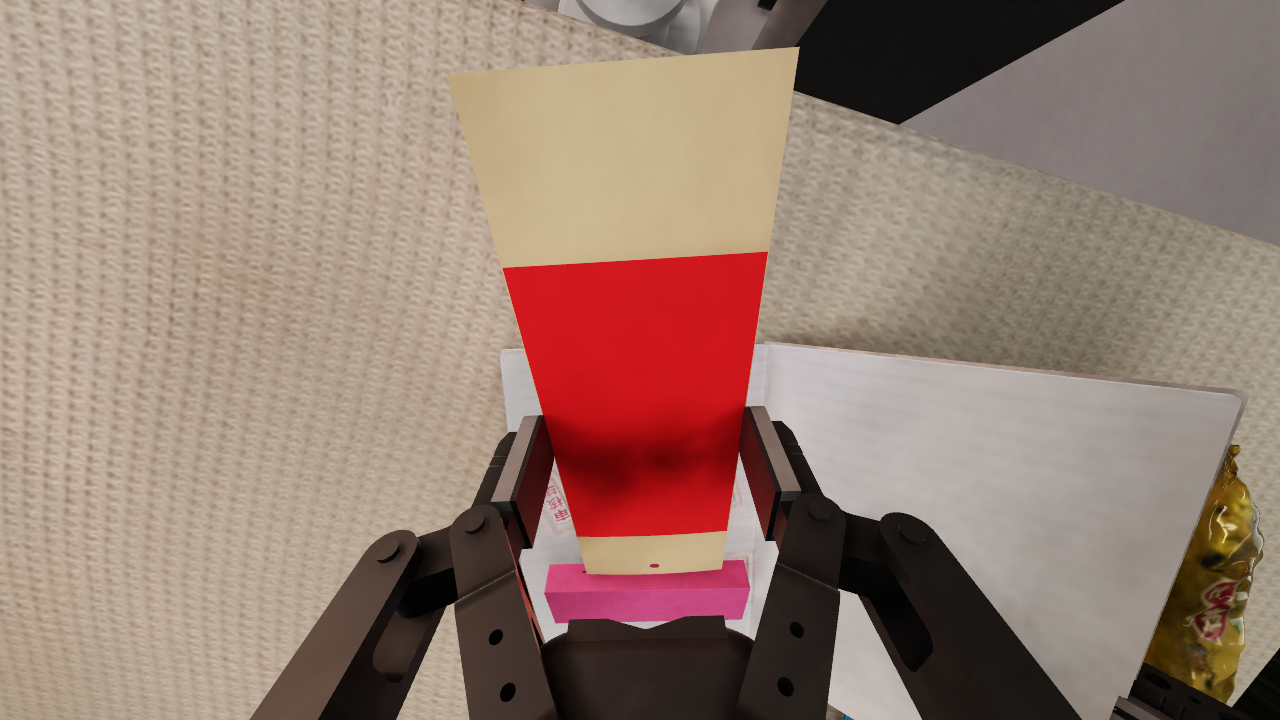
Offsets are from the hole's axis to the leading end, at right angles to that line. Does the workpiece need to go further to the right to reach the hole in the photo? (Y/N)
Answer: N
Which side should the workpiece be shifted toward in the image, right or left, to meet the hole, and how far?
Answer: Left, 2.6 mm
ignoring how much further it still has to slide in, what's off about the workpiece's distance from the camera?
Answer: it's too close
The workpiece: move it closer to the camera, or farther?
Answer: Farther
